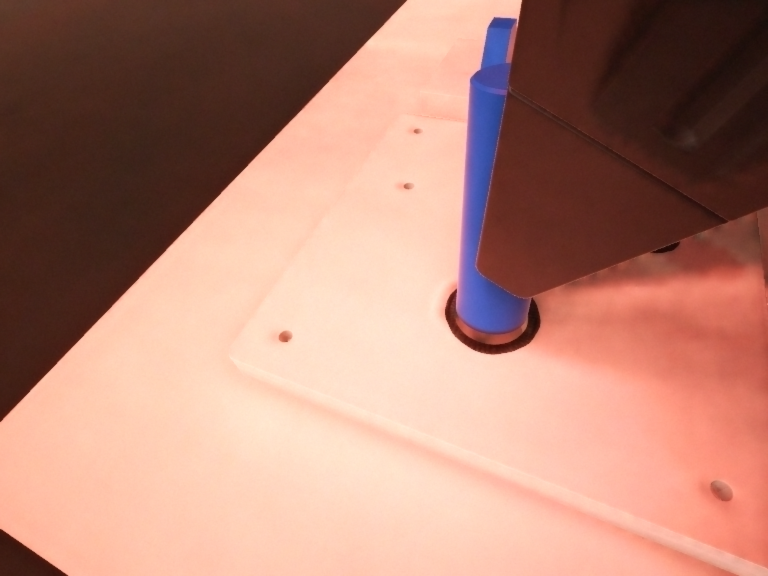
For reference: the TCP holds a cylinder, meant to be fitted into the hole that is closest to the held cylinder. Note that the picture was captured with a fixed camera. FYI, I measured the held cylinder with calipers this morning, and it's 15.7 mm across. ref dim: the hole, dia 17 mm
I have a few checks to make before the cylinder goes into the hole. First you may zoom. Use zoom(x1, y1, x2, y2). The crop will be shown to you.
zoom(390, 230, 540, 380)
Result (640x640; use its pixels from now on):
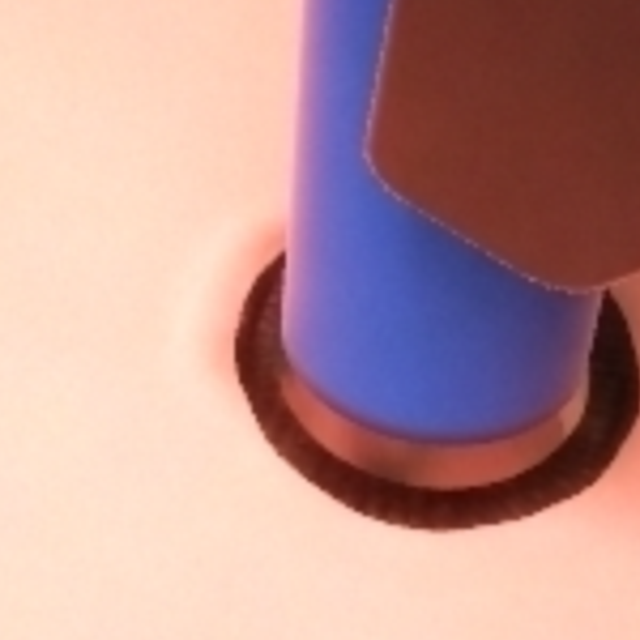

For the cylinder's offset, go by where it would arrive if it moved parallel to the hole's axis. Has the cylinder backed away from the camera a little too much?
No

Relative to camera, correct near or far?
Far

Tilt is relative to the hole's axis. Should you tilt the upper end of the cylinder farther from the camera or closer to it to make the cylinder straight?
closer

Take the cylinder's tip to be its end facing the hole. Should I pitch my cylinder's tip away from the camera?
Yes.

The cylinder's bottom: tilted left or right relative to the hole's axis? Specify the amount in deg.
2° right
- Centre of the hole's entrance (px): [430, 354]
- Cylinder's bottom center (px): [431, 342]
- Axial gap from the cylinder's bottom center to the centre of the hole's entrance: 0.4 cm
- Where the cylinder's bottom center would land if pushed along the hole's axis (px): [424, 383]
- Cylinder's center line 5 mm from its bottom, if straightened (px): [442, 286]
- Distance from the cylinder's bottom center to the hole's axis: 0.2 cm
